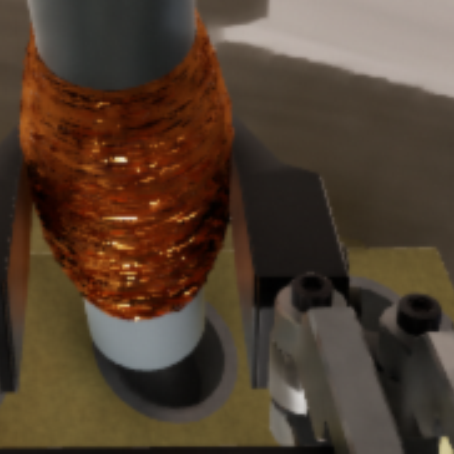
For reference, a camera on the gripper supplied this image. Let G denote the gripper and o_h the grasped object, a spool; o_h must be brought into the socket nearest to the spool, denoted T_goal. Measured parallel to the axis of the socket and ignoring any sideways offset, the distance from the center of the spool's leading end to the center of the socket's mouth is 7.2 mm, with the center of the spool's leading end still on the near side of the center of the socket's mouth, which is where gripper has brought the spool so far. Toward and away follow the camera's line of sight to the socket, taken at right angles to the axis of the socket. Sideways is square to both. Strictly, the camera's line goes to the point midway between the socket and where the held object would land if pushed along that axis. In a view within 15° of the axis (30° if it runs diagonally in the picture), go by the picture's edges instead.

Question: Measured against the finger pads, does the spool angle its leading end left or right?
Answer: Right
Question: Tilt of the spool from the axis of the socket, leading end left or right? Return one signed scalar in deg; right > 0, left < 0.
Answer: 19.5
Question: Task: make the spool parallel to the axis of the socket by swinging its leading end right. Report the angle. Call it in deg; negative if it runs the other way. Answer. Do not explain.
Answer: -19.5
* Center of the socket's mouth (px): [166, 348]
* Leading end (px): [146, 317]
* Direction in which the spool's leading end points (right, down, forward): [0.09, 0.67, 0.74]
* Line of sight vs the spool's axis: 30.8 degrees
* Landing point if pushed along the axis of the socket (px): [135, 332]
